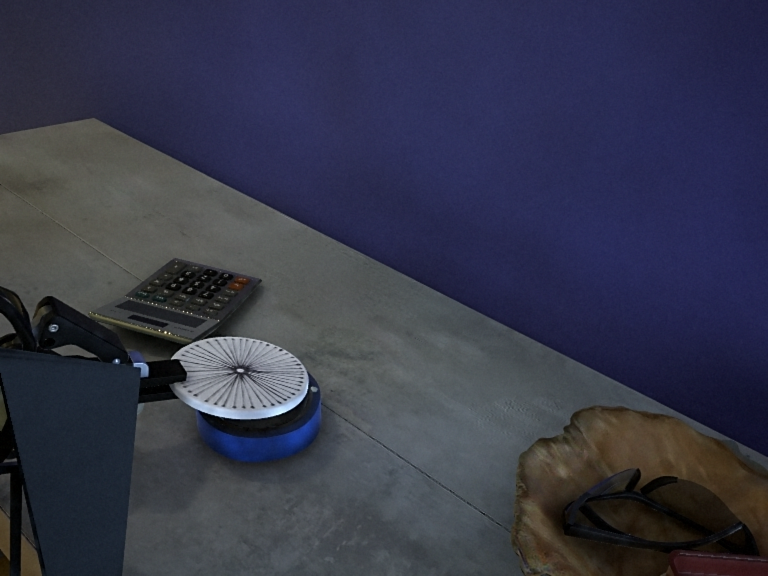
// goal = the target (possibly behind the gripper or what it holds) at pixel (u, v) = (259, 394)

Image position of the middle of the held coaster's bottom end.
(239, 379)

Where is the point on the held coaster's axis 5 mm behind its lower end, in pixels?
(240, 373)

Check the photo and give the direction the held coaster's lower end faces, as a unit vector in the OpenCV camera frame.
[-0.21, 0.90, 0.39]

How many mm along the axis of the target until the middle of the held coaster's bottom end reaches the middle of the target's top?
18.6 mm

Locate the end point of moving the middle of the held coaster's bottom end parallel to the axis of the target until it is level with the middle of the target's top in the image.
(239, 397)

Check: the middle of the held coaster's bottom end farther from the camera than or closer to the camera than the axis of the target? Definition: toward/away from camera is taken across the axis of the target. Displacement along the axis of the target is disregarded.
closer

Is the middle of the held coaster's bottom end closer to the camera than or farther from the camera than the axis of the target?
closer

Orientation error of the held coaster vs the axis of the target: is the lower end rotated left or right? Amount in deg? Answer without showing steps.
left, 7.1 degrees

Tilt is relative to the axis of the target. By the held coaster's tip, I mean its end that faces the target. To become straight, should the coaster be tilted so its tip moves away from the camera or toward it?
It should be tilted so its tip moves away from the camera.

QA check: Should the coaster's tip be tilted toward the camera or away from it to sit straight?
The tip should be tilted 7.3° away from the camera.
